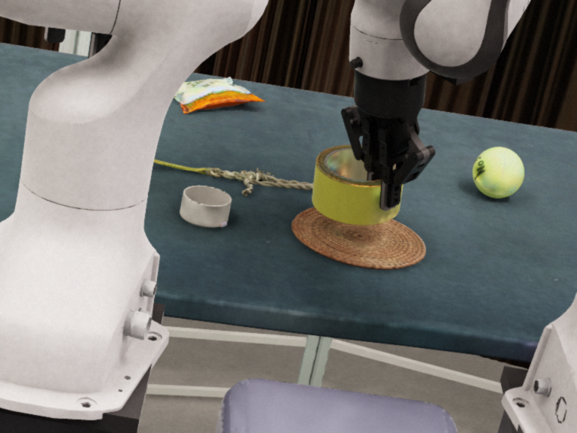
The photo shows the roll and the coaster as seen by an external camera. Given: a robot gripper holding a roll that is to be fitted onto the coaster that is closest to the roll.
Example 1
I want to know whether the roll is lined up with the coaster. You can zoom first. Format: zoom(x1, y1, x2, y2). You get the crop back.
zoom(250, 60, 520, 330)
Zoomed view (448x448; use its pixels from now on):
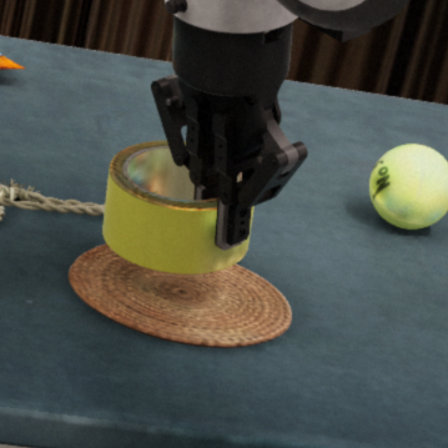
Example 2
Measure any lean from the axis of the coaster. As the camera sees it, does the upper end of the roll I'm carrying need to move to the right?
Yes
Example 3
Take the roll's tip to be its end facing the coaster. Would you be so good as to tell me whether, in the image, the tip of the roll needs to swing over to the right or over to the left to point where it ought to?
It needs to swing 5° over to the left.
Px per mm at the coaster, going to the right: 1.5
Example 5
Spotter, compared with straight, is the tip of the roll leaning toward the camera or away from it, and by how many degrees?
Away from the camera, 7°
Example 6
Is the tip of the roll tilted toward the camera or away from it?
away
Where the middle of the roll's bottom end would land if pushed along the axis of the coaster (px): (166, 276)
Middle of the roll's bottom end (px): (175, 237)
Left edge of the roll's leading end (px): (102, 226)
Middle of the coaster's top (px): (180, 289)
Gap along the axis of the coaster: 29.6 mm
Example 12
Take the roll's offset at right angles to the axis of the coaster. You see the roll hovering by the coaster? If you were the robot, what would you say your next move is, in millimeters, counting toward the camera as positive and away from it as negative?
+16.5 mm
